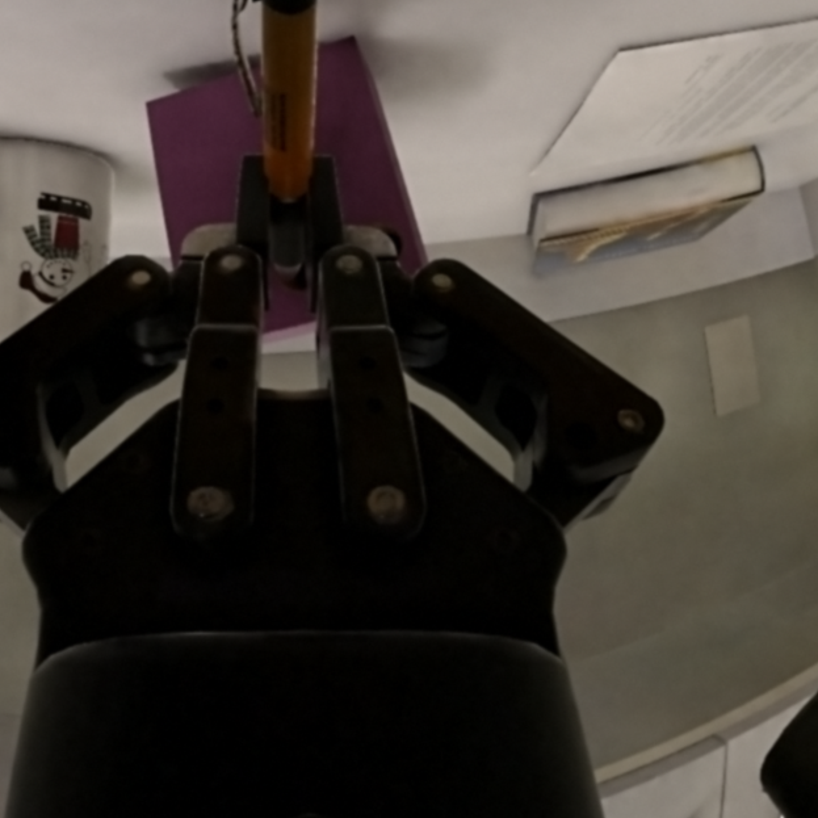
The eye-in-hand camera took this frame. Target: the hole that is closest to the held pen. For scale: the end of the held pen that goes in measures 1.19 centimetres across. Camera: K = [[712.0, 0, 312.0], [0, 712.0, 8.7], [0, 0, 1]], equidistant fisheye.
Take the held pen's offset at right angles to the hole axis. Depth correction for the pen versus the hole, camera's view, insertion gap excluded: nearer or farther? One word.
nearer

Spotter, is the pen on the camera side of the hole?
No

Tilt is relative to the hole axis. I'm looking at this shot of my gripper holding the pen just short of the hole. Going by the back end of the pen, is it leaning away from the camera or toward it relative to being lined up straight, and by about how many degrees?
Toward the camera, 6.2°

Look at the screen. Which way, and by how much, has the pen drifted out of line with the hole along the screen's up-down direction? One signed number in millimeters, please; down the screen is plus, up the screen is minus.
+3.5 mm

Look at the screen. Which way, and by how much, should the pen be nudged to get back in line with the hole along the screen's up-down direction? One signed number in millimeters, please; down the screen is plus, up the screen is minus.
-3.5 mm

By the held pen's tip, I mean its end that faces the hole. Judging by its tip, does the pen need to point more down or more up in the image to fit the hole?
up

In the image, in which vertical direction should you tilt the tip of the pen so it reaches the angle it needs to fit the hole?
Up

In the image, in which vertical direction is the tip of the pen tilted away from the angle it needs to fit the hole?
Down
